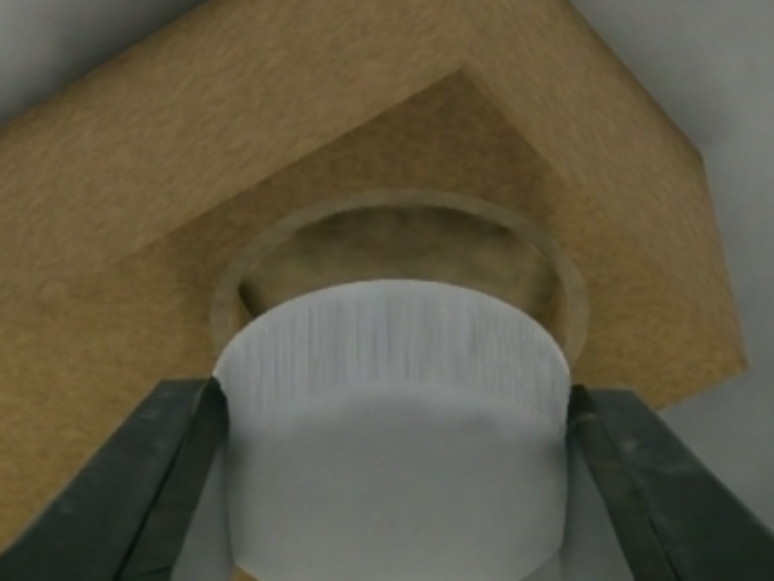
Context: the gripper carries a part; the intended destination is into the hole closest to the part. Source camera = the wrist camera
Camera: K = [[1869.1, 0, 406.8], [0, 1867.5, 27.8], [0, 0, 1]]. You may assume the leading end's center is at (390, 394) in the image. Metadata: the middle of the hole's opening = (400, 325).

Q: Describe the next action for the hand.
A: Swing the part's tail end 4° towards the camera, pivoting on its leading end. Move the part 0.9 mm right and 5.5 mm away from the camera. Then push it straight in.

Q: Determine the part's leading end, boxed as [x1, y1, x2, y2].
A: [209, 277, 570, 496]

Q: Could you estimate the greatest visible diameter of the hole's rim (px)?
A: 340

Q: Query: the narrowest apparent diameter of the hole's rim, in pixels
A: 230

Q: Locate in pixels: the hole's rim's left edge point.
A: (230, 331)

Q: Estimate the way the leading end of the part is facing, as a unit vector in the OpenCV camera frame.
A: [-0.03, -0.68, 0.74]

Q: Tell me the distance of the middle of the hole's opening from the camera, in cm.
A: 16.1 cm

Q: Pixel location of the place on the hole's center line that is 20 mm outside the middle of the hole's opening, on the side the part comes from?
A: (406, 521)

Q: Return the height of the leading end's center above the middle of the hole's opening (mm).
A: 12.1

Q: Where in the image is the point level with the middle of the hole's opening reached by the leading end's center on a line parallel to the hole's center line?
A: (387, 281)
